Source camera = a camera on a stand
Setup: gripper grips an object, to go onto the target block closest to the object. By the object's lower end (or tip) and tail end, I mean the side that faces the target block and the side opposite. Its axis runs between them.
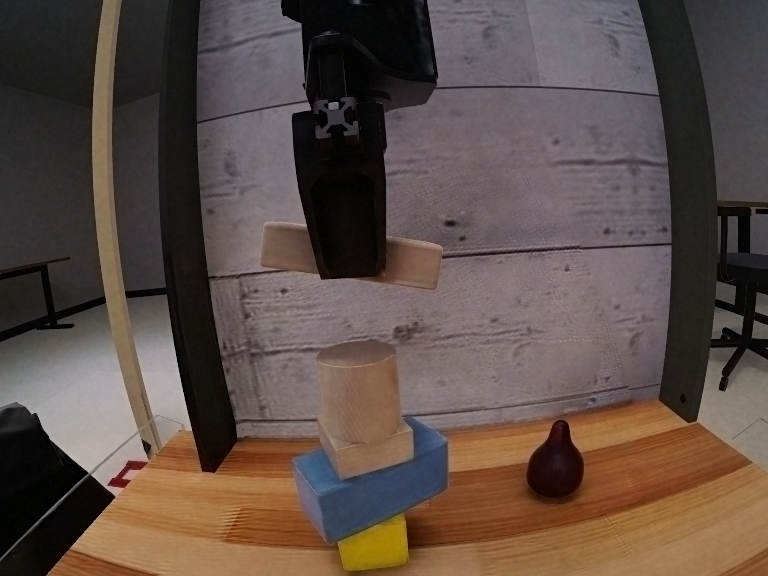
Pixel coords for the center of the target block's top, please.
(356, 352)

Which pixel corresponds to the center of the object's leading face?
(348, 273)

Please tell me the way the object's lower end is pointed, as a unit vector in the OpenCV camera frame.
[-0.14, 0.98, 0.15]

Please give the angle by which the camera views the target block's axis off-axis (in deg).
71°

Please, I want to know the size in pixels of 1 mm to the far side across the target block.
0.9

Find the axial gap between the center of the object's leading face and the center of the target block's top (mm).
27.5 mm

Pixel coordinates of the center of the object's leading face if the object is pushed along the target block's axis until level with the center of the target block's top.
(356, 344)

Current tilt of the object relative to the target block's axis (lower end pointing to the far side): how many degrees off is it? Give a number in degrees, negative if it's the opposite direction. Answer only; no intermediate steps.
0

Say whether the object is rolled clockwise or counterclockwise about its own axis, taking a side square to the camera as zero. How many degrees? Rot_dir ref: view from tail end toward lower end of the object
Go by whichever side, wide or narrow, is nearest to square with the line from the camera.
Clockwise, 1°

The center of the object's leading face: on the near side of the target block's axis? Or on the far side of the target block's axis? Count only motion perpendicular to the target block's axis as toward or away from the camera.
Far side

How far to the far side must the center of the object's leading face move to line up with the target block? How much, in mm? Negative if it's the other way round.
-8.7

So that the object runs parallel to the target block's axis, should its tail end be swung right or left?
Left

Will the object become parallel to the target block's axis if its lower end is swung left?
No
